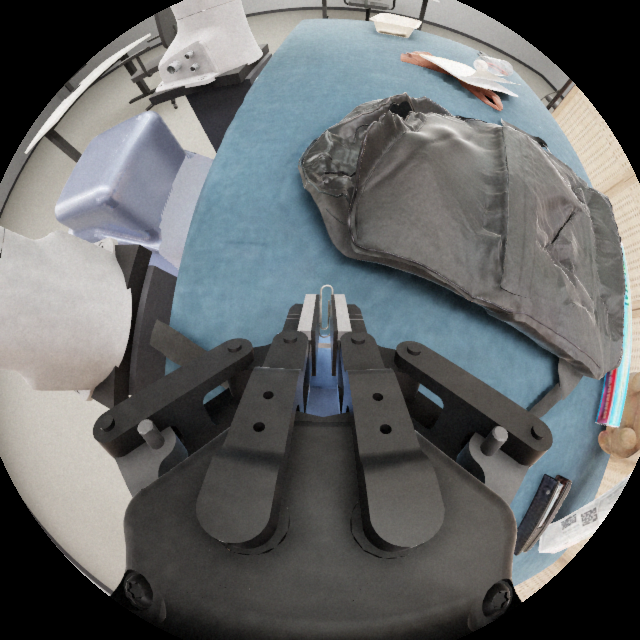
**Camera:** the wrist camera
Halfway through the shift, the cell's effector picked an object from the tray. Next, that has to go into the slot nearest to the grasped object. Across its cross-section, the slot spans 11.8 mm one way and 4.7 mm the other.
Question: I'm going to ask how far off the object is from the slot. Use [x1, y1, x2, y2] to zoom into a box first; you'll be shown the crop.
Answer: [290, 280, 400, 390]
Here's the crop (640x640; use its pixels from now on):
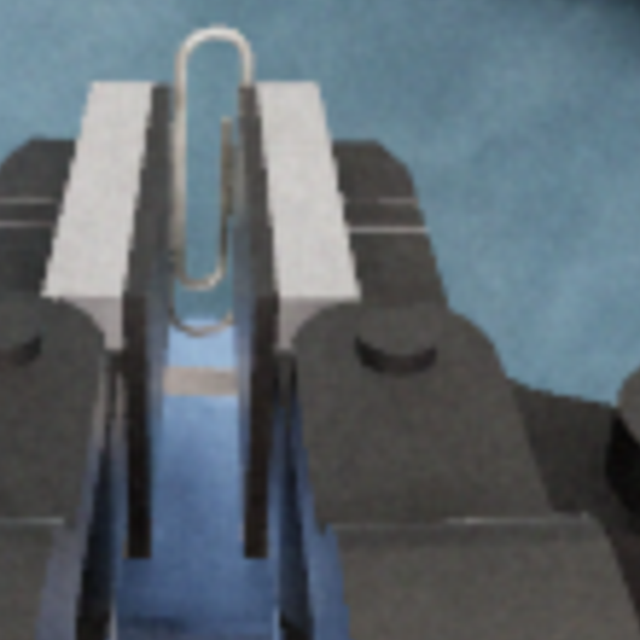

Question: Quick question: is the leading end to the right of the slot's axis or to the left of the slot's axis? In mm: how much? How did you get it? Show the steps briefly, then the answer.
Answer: Leading end at (204, 336), slot at (195, 380)
Gap along the axis ≈ 9.9 mm
Pushed straight in, it lands at (202, 424)
Its miss has a component of 7.2 px to the right
Scale that way ≈ 10.02 px/mm
Offset = 7.2 / 10.02 = 0.7 mm
Final answer: Right, 0.7 mm

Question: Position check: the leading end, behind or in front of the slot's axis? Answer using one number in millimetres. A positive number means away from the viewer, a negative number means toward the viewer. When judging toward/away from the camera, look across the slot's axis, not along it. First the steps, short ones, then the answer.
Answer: Leading end at (204, 336), slot at (195, 380)
Gap along the axis ≈ 9.9 mm
Pushed straight in, it lands at (202, 424)
Its miss has a component of 43.1 px toward the viewer
Scale that way ≈ 5.44 px/mm
Offset = 43.1 / 5.44 = 7.9 mm
Final answer: -7.9

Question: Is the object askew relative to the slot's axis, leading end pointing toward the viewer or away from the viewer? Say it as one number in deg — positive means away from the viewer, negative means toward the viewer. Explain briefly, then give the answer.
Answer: If it were straight, the object would be seen about 60° from end-on
It's seen about 61° from end-on
Its rear end leans 61 - 60 = 1° away from the viewer, so its leading end points toward the viewer
Final answer: -1
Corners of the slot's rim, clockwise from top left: (140, 366), (253, 370), (253, 395), (136, 390)
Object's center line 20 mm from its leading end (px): (208, 136)
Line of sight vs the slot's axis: 58 deg
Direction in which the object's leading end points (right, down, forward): [-0.01, 0.90, 0.43]
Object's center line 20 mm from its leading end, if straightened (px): (209, 138)
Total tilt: 1 deg
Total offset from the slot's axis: 8.0 mm
